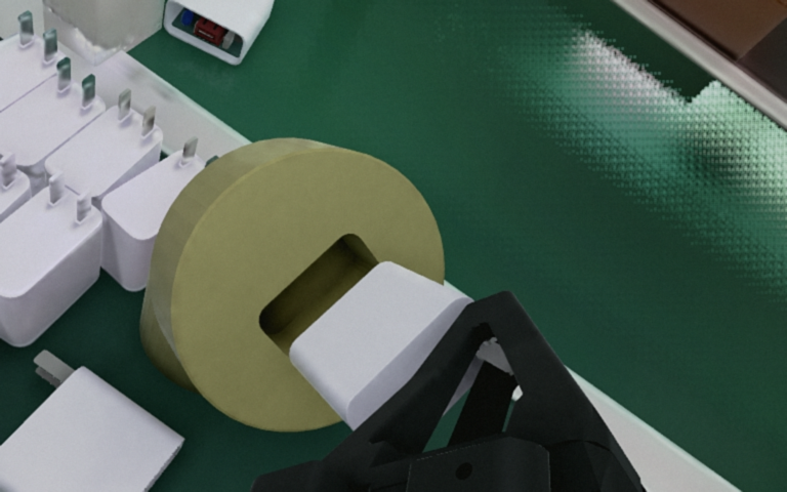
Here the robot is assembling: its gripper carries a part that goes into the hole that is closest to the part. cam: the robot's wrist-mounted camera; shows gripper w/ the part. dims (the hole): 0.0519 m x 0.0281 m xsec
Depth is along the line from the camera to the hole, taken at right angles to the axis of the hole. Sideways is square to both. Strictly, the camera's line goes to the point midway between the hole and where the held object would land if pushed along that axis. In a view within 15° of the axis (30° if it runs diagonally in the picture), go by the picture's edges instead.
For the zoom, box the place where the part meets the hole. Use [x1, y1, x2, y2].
[210, 120, 580, 490]
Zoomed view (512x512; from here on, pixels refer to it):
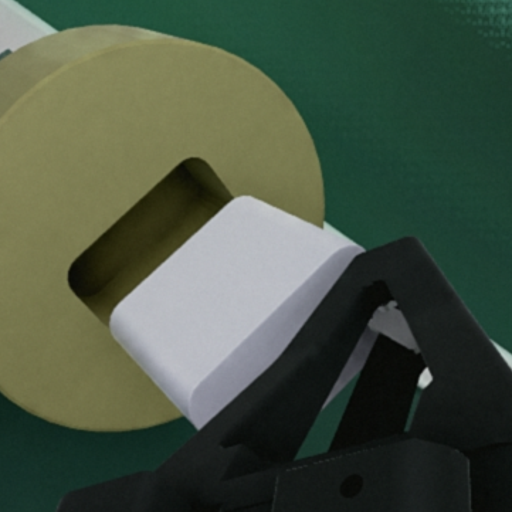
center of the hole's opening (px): [157, 243]
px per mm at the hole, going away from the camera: 3.0
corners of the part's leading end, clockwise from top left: [98, 321], [247, 185], [300, 257], [161, 390]
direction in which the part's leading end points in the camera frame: [-0.45, -0.18, 0.88]
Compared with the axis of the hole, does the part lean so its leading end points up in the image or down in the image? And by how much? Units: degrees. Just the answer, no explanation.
0°
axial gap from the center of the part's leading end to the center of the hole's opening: 28 mm
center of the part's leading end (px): [204, 287]
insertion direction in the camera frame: [-0.50, -0.23, 0.83]
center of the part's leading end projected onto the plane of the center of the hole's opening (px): [160, 254]
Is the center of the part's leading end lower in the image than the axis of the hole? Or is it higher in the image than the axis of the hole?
lower
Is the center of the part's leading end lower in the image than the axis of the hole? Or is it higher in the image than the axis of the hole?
lower
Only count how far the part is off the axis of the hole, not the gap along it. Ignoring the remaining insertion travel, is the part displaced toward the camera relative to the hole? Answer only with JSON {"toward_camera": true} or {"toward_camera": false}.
{"toward_camera": false}
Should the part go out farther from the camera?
No
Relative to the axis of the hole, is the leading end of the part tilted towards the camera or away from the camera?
away
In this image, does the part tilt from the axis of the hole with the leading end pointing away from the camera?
yes
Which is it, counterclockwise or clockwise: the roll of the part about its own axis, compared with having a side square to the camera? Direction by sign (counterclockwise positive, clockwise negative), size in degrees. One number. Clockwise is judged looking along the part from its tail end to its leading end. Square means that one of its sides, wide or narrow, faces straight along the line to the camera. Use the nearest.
-13
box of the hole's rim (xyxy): [57, 147, 246, 339]
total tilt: 5°
